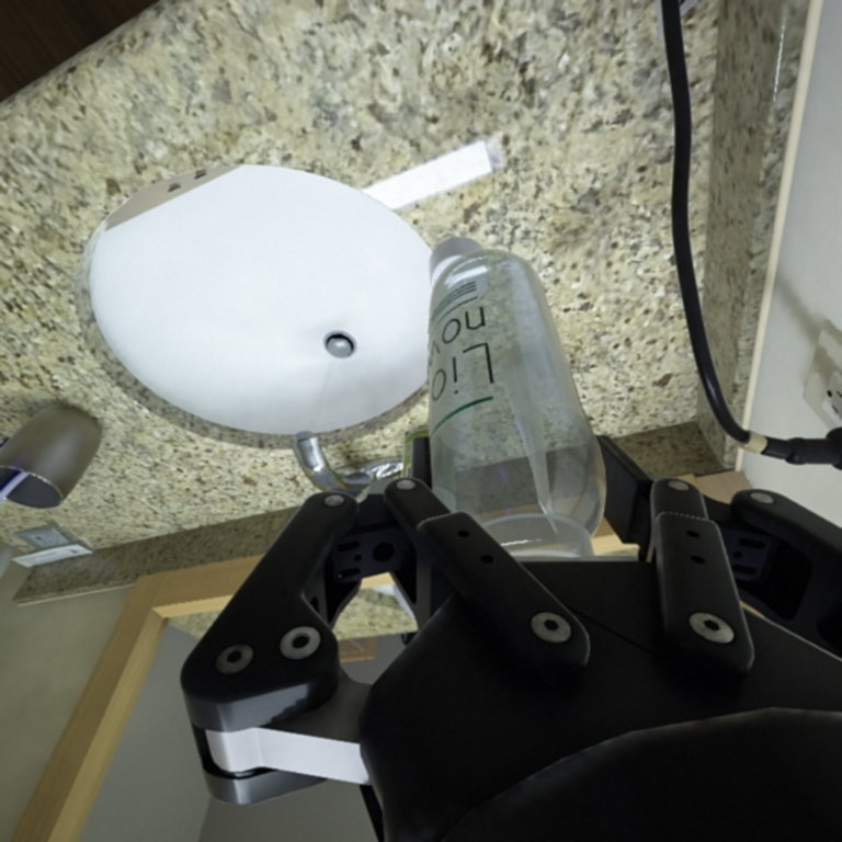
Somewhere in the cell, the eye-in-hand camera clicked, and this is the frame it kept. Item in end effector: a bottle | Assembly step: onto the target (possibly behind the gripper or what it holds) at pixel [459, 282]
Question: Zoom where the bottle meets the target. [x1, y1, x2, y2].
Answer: [270, 130, 680, 540]
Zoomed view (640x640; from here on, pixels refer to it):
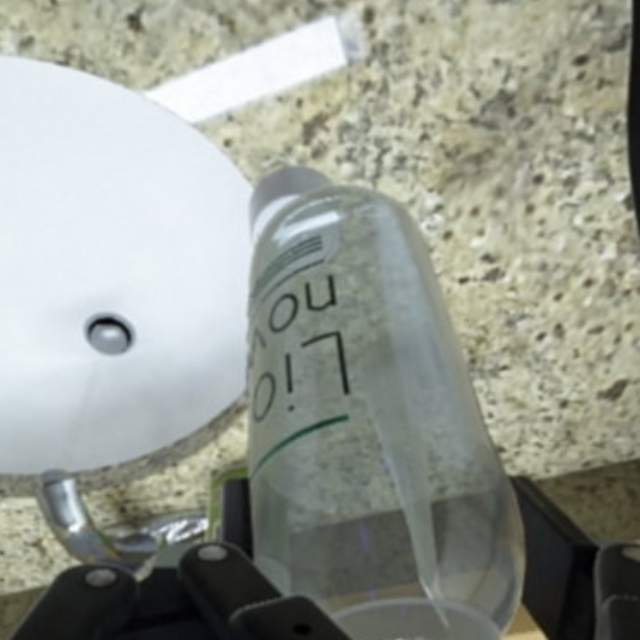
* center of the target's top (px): (296, 236)
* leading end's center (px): (336, 261)
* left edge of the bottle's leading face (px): (252, 273)
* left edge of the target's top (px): (252, 243)
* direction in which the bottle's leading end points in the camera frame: [0.00, -0.76, 0.65]
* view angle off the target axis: 28°
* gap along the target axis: 37.5 mm
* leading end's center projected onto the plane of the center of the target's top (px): (328, 207)
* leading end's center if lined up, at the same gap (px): (299, 292)
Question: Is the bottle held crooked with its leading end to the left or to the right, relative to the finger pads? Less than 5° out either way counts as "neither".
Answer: neither
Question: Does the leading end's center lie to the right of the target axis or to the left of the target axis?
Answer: right
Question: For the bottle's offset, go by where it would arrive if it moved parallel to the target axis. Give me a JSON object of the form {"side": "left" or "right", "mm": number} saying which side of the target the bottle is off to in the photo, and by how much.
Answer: {"side": "right", "mm": 12.7}
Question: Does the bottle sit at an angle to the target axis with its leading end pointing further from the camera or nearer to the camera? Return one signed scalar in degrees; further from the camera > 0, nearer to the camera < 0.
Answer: -4
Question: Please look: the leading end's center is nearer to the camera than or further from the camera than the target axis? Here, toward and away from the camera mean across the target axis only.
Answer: nearer
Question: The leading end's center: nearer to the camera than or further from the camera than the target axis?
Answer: nearer
